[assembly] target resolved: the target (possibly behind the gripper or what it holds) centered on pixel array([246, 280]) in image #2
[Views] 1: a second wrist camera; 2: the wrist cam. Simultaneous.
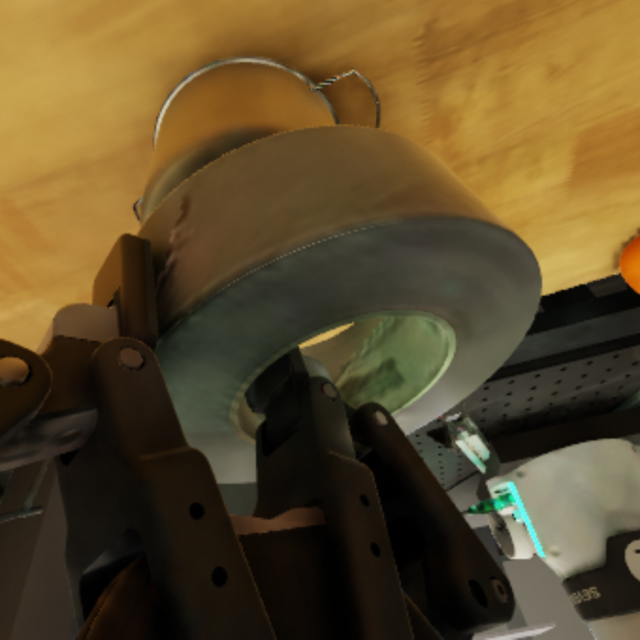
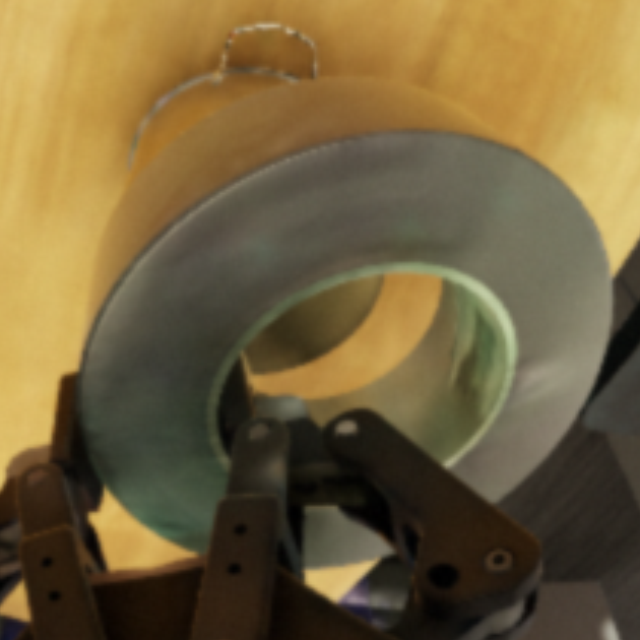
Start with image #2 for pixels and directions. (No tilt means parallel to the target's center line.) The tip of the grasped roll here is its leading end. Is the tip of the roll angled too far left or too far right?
Too far left

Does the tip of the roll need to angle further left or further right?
Further right

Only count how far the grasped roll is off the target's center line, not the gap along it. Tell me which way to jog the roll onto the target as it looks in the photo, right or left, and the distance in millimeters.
Left, 23.9 millimeters

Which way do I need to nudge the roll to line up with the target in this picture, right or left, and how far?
Left, 23.9 mm

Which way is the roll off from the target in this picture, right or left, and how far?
Right, 23.9 mm

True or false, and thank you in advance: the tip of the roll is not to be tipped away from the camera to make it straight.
True

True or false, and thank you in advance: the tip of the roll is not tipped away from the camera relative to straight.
False
